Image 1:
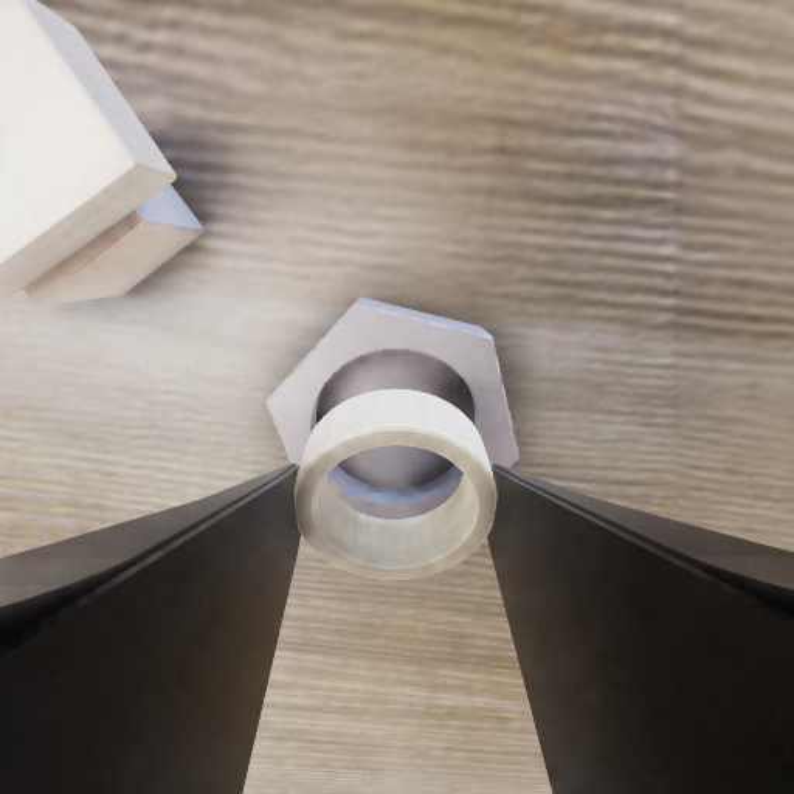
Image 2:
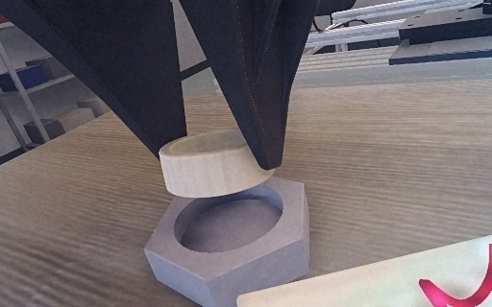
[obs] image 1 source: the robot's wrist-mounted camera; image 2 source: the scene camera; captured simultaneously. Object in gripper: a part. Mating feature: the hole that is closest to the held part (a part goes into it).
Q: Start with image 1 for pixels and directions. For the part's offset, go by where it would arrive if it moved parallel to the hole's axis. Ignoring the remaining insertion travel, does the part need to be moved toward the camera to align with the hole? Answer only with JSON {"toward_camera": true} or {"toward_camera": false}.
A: {"toward_camera": true}
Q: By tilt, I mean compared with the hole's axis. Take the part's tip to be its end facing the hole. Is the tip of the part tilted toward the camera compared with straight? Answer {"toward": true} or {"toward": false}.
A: {"toward": true}
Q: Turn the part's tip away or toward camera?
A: away
